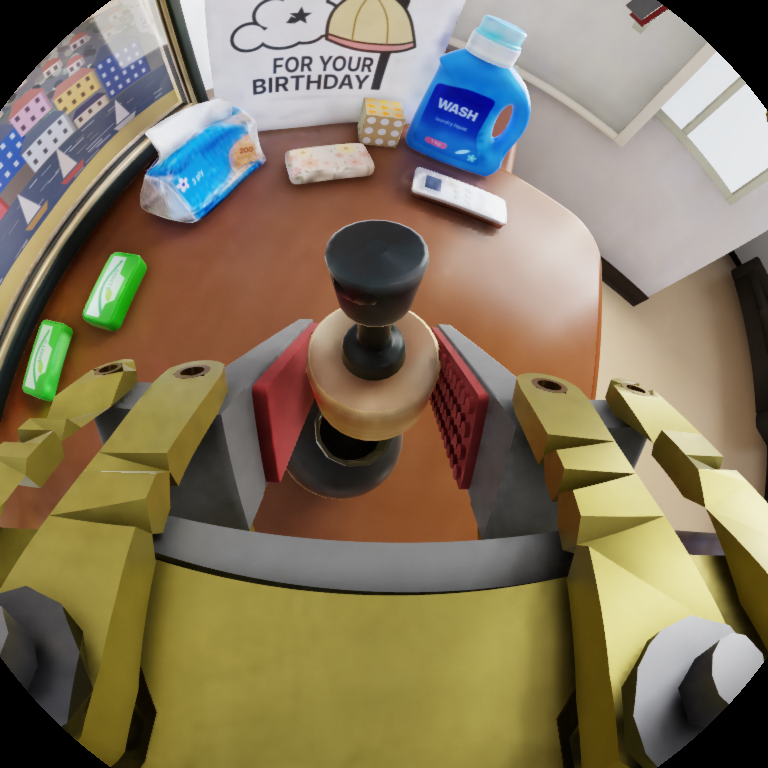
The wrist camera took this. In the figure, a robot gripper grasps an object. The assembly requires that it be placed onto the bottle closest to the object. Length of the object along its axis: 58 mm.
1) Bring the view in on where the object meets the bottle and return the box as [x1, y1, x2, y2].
[230, 170, 570, 510]
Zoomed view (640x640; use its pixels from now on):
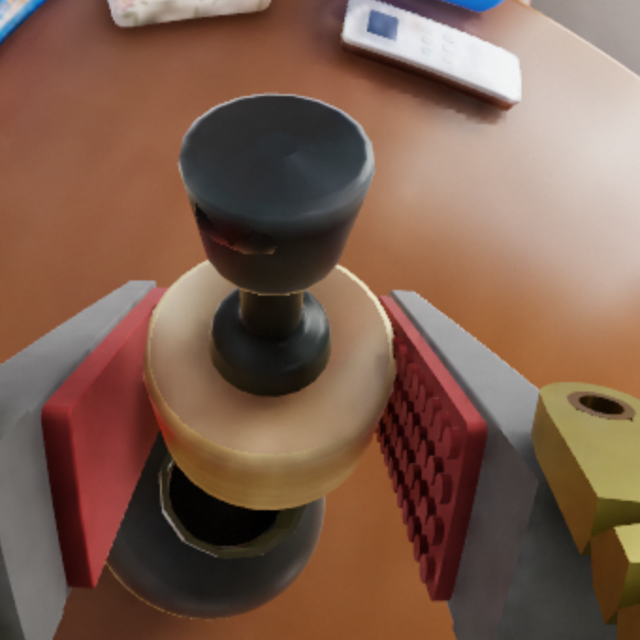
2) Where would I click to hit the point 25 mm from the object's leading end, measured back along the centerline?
(270, 330)
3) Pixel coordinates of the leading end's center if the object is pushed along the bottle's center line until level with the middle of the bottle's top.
(247, 431)
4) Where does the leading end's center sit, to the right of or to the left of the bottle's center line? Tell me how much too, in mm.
2.4 mm right
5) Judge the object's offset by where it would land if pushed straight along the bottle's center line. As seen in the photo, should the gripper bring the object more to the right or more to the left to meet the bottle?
It should bring it more to the left.
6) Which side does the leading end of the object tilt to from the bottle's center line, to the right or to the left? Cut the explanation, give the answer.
right
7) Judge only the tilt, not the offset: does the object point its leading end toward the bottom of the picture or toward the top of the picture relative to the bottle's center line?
down
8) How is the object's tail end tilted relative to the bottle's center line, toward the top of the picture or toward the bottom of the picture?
up
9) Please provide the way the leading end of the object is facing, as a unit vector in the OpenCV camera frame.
[-0.05, 0.44, 0.90]
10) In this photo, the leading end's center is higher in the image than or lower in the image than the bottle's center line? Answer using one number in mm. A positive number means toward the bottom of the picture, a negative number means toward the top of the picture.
-11.0
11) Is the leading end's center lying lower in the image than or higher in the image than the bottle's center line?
higher
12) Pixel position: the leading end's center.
(267, 409)
